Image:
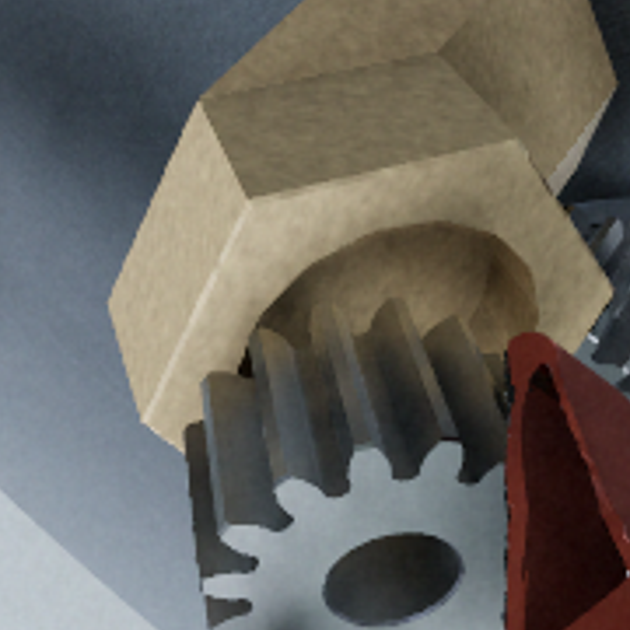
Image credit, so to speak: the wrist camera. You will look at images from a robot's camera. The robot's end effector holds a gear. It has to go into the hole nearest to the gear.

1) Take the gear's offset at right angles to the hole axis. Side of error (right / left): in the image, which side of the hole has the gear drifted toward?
Left

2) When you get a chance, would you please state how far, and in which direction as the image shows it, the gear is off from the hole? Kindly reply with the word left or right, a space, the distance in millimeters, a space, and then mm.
left 9.6 mm

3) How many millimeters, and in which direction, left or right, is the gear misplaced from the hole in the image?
9.6 mm, left

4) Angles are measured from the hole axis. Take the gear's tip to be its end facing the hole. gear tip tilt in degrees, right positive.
8

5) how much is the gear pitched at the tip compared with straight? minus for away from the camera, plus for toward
-7°
